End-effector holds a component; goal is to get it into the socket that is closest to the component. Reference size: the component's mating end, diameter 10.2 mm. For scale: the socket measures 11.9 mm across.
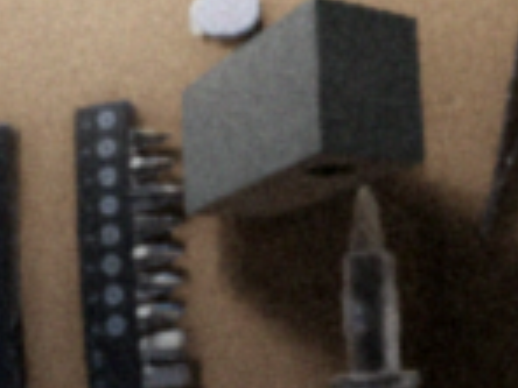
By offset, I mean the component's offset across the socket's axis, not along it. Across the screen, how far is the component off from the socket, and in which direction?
7 mm to the right
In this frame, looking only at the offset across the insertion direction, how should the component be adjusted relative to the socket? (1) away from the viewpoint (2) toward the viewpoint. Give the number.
1
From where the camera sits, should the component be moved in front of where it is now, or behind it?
behind
